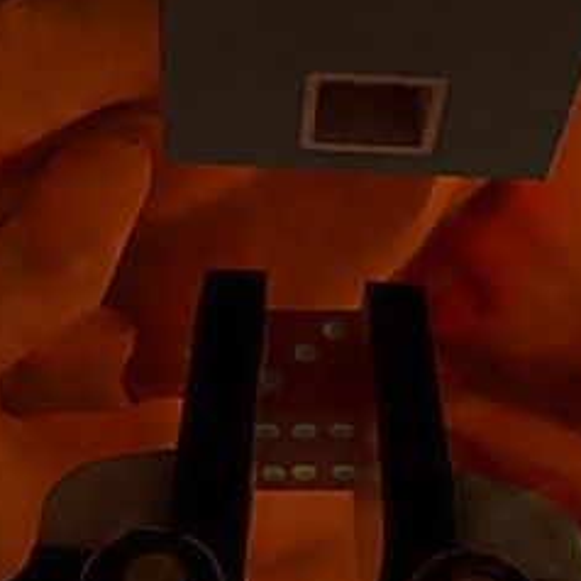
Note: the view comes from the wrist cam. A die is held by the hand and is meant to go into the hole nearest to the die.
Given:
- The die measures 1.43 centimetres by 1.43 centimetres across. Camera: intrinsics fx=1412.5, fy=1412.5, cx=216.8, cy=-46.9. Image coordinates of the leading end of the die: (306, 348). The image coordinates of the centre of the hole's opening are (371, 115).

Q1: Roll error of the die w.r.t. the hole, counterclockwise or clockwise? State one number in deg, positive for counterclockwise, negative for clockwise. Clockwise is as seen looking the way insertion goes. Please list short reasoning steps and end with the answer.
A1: Across its leading end, its midline runs from (245, 349) to (368, 348)
Matched to the hole, that would run from (245, 345) to (368, 352)
So it's rolled about 6° counterclockwise
Answer: 6

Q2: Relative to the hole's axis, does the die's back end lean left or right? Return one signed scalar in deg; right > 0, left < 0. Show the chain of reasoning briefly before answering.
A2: Leading end at (306, 348)
10 mm back along its center line: (306, 421)
If it were straight, that would be at (306, 433)
The difference has a component of 0.7 px right
At about 9.02 px/mm, that's 0.7 / 9.02 = 0.1 mm
Its back end leans asin(0.1 / 10) = 1° that way, so its leading end points left
Answer: 1

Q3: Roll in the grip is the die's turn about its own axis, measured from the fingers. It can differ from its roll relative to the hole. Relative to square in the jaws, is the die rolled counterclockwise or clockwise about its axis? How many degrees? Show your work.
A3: Across its leading end, its midline runs from (245, 349) to (368, 348)
Square in the fingers, that would run from (245, 344) to (368, 352)
So it's rolled about 6° counterclockwise
Answer: 6° counterclockwise

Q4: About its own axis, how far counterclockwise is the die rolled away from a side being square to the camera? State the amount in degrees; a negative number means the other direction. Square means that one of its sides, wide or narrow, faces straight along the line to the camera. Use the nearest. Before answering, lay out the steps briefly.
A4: Across its leading end, its midline runs from (245, 349) to (368, 348)
Square to the camera, that would run from (245, 347) to (368, 350)
So it's rolled about 3° counterclockwise
Answer: 3

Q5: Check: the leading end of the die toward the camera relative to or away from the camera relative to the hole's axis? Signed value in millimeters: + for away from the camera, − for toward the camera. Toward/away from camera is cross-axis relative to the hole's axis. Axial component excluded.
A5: -3.0

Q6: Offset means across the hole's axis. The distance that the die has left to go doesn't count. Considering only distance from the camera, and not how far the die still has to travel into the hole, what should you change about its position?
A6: Move it farther from the camera

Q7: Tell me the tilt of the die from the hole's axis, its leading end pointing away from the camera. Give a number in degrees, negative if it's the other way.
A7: 15

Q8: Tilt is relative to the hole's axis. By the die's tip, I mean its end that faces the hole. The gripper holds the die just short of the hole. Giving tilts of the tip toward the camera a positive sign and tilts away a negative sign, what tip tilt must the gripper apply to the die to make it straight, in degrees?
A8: +15°
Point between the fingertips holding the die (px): (306, 343)
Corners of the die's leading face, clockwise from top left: (241, 307), (367, 306), (369, 388), (249, 388)
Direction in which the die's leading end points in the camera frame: [0.06, -0.57, 0.82]
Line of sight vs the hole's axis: 56°
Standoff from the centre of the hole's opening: 34.4 mm
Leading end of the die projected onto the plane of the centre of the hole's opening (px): (308, 102)
